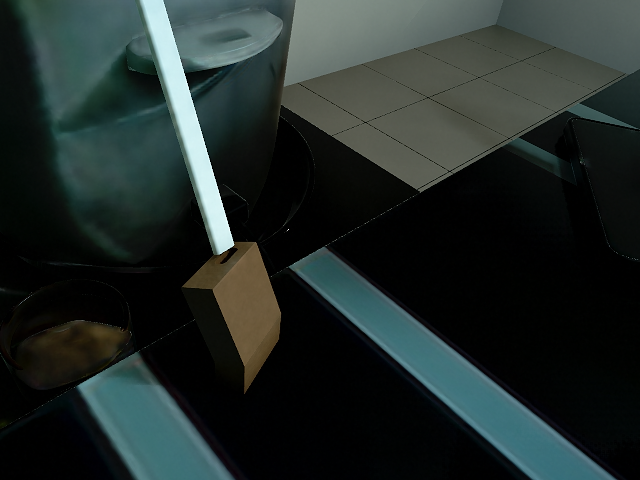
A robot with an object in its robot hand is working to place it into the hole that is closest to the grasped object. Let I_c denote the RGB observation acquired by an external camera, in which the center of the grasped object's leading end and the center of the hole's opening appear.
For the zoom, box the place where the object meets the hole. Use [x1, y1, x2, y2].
[160, 170, 290, 300]
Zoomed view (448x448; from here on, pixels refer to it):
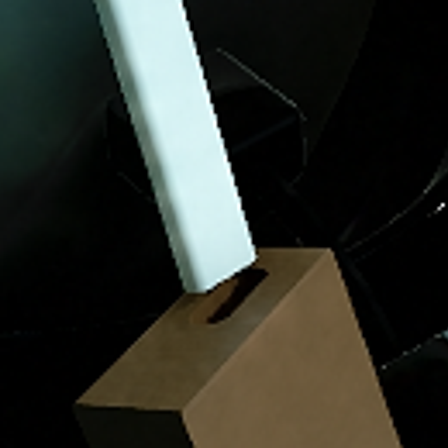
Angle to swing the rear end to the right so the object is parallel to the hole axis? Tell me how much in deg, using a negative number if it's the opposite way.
-4
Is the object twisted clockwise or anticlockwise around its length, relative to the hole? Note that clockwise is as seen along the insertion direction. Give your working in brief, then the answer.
Across its leading end, its midline runs from (190, 292) to (250, 255)
Matched to the hole, that would run from (196, 292) to (244, 255)
So it's rolled about 11° clockwise
So: clockwise
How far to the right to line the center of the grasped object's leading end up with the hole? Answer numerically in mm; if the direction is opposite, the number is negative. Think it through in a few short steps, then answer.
Leading end at (220, 273), hole at (228, 295)
Gap along the axis ≈ 2.7 mm
Pushed straight in, it lands at (230, 297)
Its miss has a component of 1.1 px to the right
Scale that way ≈ 10.74 px/mm
Offset = 1.1 / 10.74 = 0.1 mm
So: -0.1
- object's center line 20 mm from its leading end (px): (160, 72)
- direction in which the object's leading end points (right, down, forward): [0.20, 0.90, 0.38]
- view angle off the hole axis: 63°
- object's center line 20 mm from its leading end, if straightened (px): (147, 83)
